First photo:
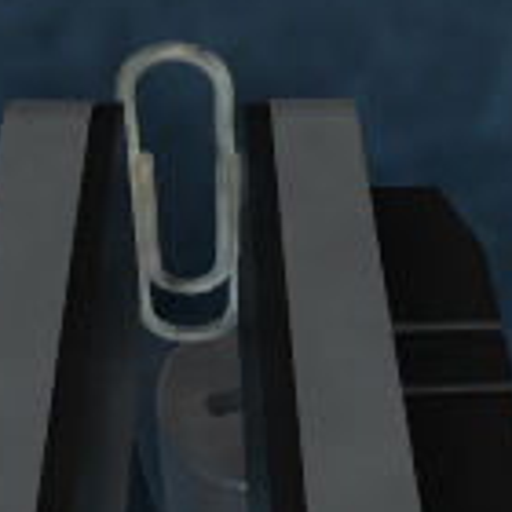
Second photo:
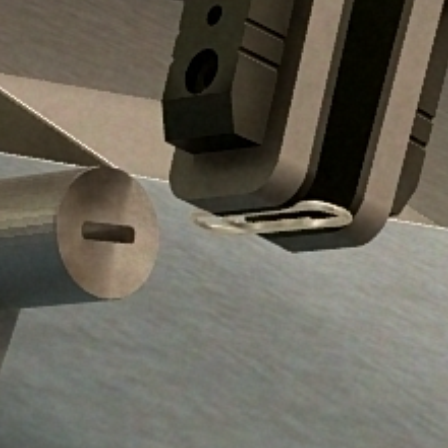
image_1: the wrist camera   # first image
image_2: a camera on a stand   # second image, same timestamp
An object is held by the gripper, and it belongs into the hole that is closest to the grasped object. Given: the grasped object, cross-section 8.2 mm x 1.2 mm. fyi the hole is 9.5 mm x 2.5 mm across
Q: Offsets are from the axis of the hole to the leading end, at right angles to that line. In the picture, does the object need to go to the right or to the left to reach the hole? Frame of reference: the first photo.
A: It needs to go to the right.
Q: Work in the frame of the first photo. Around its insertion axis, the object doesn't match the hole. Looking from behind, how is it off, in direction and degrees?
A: Clockwise by 15°
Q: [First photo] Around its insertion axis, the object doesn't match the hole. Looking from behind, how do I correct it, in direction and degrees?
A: Counter-clockwise by 15°
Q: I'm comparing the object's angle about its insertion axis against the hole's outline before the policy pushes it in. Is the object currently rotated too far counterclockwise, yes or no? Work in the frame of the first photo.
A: No.
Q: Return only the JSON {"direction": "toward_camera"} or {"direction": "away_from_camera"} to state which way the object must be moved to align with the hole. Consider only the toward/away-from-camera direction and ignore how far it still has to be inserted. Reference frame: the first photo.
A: {"direction": "away_from_camera"}
